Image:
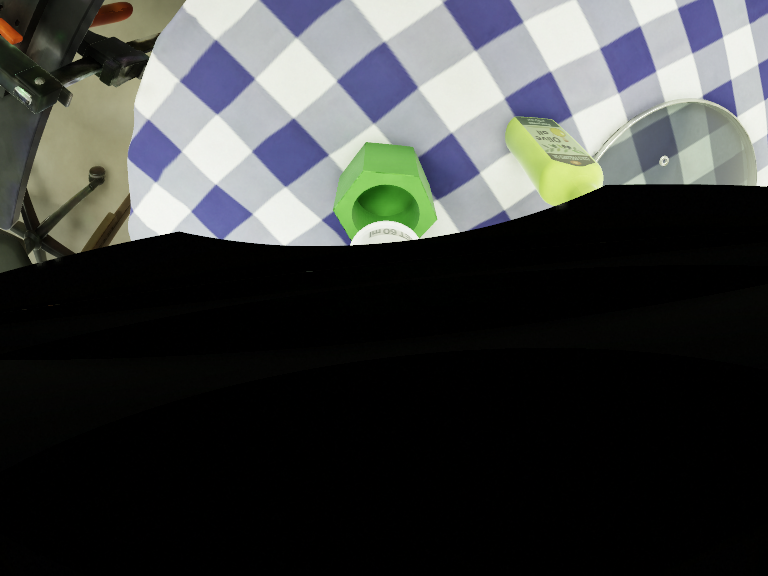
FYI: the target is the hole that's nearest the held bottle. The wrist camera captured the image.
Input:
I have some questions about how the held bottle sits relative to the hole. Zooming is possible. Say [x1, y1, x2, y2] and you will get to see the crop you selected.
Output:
[320, 130, 480, 290]
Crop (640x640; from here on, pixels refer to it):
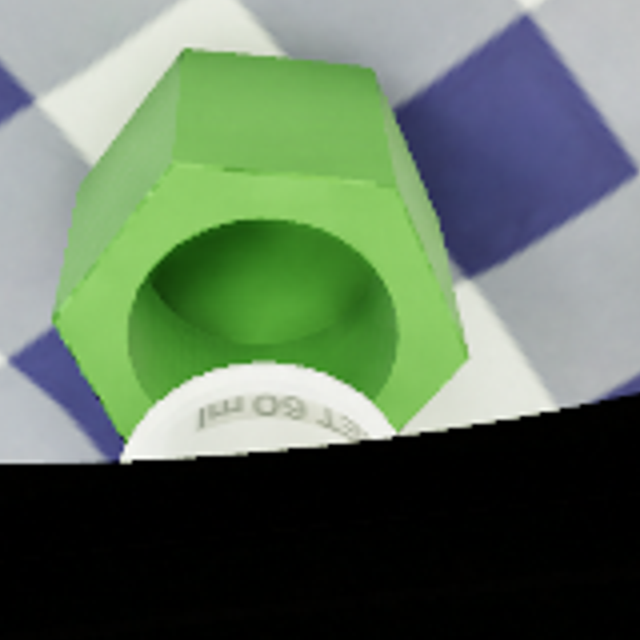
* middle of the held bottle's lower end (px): (263, 503)

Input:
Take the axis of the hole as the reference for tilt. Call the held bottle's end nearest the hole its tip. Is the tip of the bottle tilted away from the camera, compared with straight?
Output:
Yes
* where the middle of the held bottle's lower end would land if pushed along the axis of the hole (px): (261, 363)
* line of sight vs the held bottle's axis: 25°
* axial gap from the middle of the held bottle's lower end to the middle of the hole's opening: 39 mm

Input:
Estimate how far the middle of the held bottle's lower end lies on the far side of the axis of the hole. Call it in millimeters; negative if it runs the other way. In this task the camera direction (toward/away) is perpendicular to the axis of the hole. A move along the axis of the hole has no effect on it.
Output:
5
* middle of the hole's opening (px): (262, 339)
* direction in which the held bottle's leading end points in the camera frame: [-0.01, -0.49, 0.87]
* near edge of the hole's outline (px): (260, 218)
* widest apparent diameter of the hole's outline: 271 px
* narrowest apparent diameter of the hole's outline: 230 px
